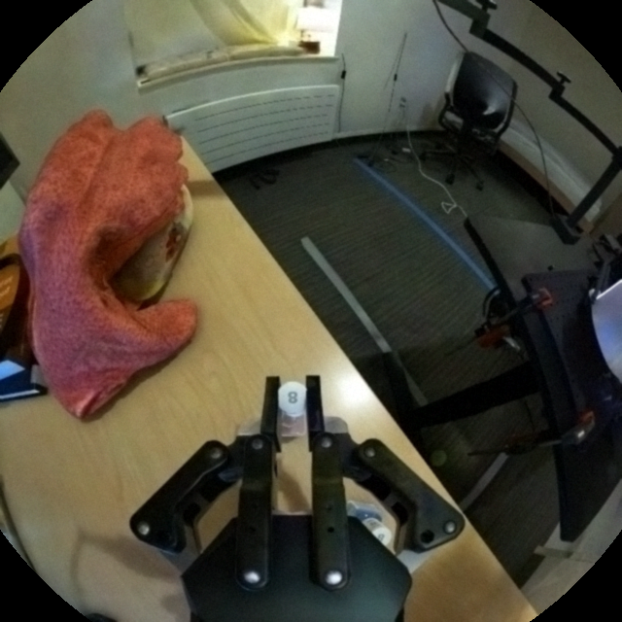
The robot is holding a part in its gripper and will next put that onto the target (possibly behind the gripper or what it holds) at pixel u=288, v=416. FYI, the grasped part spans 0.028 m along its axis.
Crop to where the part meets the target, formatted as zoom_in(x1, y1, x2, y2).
zoom_in(240, 360, 340, 460)
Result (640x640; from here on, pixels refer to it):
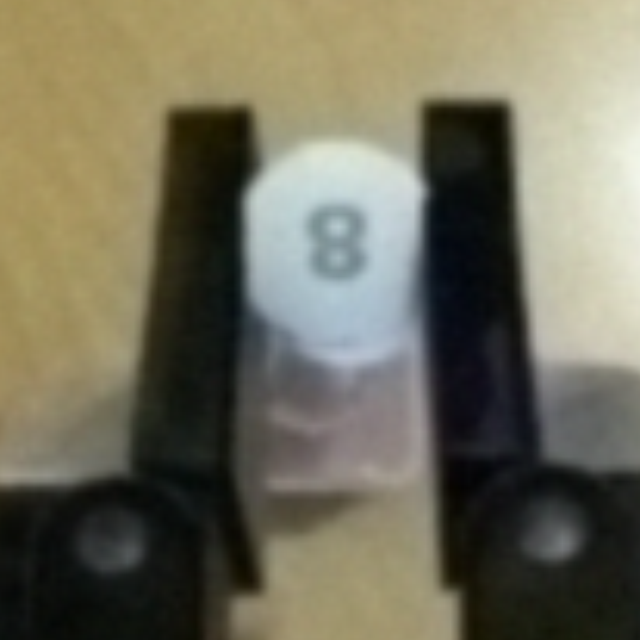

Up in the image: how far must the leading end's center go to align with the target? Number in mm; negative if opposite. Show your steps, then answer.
Leading end at [349, 274], target at [312, 364]
Gap along the axis ≈ 24.1 mm
Pushed straight on, it lands at [343, 302]
Its miss has a component of 62.6 px up in the image
Scale that way ≈ 8.91 px/mm
Offset = 62.6 / 8.91 = 7.0 mm
=> -7.0

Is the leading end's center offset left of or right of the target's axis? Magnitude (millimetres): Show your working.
Leading end at [349, 274], target at [312, 364]
Gap along the axis ≈ 24.1 mm
Pushed straight on, it lands at [343, 302]
Its miss has a component of 29.6 px right
Scale that way ≈ 9.17 px/mm
Offset = 29.6 / 9.17 = 3.2 mm
=> 3.2 mm right

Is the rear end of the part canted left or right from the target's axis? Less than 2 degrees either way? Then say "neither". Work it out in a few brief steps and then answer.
Leading end at [349, 274]
20 mm back along its center line: [340, 252]
If it were straight, that would be at [356, 243]
The difference has a component of 15.0 px left
At about 11.86 px/mm, that's 15.0 / 11.86 = 1.3 mm
Its rear end leans asin(1.3 / 20) = 4° that way, so its leading end points right
=> left
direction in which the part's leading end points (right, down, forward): [-0.02, 0.43, 0.90]
